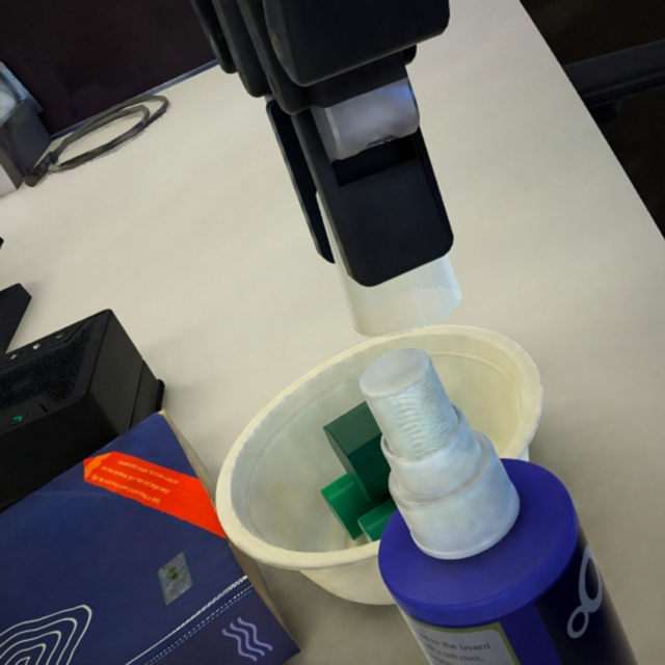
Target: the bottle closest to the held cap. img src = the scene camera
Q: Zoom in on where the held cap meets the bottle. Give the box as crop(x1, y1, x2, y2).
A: crop(330, 200, 580, 450)
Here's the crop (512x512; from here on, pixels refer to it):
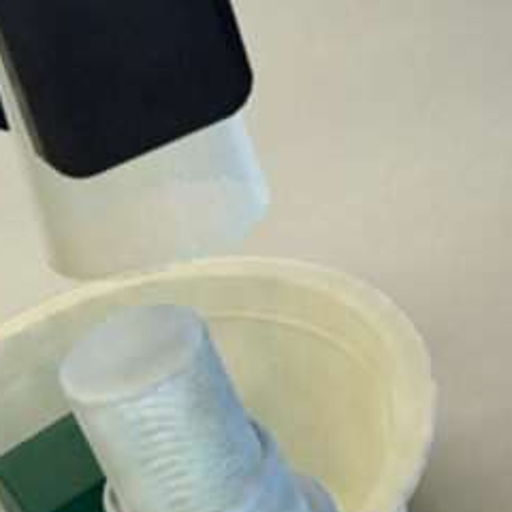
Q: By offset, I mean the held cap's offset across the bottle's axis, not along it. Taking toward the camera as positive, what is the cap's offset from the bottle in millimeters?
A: -0.7 mm
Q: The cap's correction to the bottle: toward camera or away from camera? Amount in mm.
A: Toward camera, 0.7 mm.
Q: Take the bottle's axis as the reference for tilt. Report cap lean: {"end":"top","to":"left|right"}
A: {"end":"top","to":"right"}
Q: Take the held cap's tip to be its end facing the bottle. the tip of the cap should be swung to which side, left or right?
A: right
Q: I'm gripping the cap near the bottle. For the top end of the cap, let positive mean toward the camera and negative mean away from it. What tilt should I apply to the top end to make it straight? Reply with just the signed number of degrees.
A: 7.2
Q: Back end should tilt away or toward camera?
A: toward
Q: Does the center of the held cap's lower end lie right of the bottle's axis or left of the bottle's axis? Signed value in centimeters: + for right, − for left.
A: 0.85
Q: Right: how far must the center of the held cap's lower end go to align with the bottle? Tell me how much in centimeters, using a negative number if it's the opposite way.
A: -0.85
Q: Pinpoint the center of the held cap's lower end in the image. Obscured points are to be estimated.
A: [157, 227]
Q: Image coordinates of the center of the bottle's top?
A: [129, 348]
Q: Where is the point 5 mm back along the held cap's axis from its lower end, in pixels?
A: [144, 185]
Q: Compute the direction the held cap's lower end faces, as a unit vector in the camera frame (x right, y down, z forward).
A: [0.31, 0.88, 0.35]
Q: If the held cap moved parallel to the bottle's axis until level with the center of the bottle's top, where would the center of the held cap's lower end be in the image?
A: [197, 312]
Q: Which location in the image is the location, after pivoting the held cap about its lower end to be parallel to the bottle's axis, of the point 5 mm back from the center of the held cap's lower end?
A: [139, 190]
